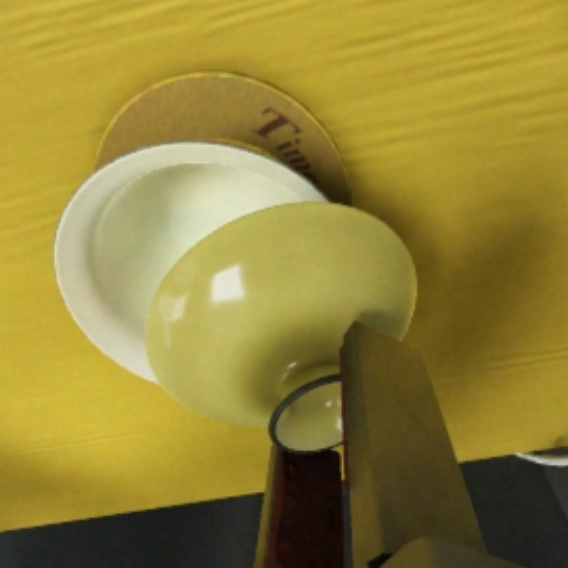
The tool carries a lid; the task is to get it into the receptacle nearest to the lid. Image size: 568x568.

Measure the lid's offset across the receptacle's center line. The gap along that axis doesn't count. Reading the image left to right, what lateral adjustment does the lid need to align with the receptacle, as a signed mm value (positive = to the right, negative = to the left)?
-21.3 mm
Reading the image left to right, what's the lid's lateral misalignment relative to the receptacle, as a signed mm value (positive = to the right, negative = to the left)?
+21.3 mm
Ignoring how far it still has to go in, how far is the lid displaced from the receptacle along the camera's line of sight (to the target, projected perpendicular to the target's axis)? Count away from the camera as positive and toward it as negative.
-5.3 mm
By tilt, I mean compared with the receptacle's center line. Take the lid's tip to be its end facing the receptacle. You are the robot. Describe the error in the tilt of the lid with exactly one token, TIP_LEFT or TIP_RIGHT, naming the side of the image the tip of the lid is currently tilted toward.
TIP_LEFT
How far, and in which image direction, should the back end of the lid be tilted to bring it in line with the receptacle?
16° to the left
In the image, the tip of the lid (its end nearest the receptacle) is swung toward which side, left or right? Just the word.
left
